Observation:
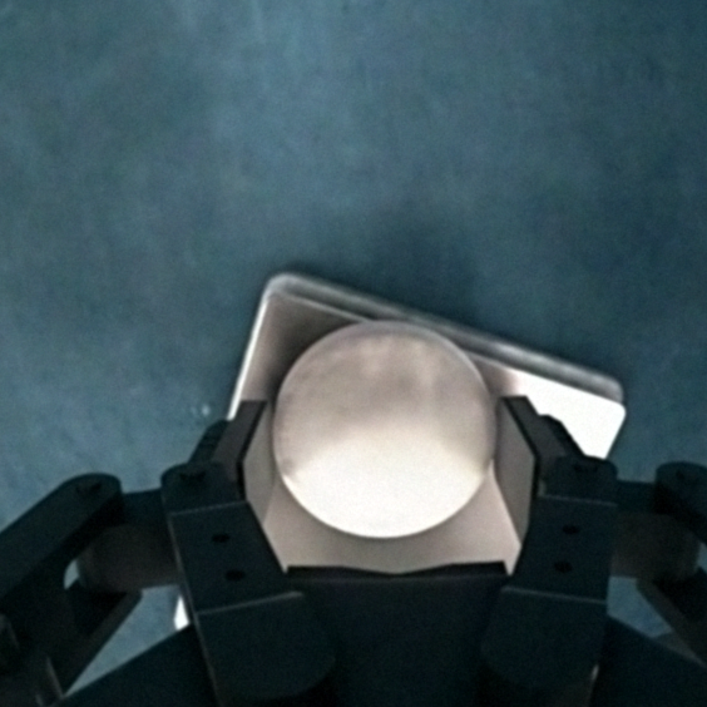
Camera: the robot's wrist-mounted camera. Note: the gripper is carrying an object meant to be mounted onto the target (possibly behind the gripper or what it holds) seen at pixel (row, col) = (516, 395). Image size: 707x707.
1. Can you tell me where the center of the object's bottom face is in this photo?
(383, 425)
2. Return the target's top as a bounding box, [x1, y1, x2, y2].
[181, 288, 631, 673]
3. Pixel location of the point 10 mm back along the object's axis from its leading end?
(385, 441)
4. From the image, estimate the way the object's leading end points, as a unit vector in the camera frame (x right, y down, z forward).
[0.00, -0.24, 0.97]
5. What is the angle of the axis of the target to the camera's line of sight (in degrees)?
32°
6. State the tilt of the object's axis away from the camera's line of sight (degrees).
23°
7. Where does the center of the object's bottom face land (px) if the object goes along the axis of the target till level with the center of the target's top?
(383, 423)
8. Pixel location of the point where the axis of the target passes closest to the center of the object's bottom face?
(395, 518)
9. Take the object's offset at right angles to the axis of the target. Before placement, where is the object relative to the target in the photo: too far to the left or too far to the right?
It's too far to the left.
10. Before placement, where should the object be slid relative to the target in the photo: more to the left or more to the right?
It should be slid more to the right.
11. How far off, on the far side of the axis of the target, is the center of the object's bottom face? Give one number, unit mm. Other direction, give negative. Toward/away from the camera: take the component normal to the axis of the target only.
-28.4
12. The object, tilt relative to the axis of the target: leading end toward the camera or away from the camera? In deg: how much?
Away, 1°
